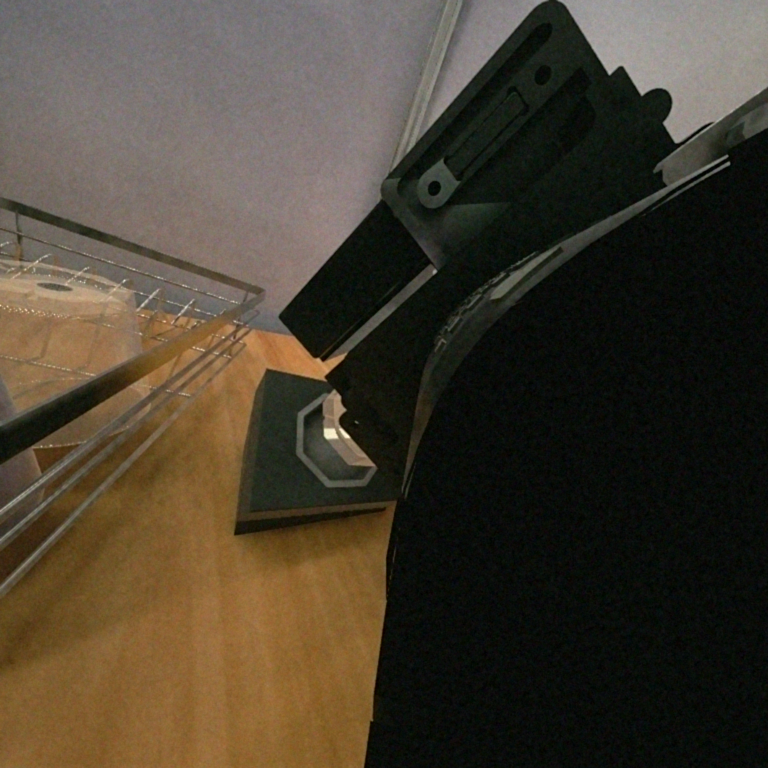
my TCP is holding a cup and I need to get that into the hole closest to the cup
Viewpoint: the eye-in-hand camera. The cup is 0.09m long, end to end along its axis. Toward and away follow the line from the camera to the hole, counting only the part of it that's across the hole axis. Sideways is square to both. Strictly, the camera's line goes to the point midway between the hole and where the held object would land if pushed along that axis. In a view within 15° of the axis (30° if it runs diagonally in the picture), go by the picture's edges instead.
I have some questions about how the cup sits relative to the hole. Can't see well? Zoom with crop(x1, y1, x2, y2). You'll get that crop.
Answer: crop(280, 360, 430, 510)
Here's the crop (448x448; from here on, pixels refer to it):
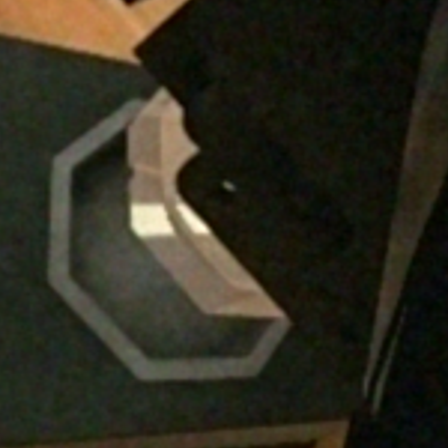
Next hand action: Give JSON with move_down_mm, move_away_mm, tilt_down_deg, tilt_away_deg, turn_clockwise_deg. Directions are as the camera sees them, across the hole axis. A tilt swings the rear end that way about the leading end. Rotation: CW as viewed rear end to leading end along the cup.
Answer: {"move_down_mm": 0.2, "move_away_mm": -5.1, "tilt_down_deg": -3, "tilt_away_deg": -5, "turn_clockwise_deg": 0}
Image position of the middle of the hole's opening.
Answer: (191, 230)
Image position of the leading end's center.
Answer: (235, 195)
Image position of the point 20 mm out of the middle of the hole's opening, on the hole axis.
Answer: (227, 202)
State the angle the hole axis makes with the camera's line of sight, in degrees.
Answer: 34.5°
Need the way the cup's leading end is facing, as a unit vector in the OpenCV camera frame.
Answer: [-0.65, 0.48, 0.59]
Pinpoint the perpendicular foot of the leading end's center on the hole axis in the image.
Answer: (223, 205)
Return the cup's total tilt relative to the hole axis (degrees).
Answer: 6.0°
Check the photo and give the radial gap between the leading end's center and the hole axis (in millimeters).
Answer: 5.1 mm
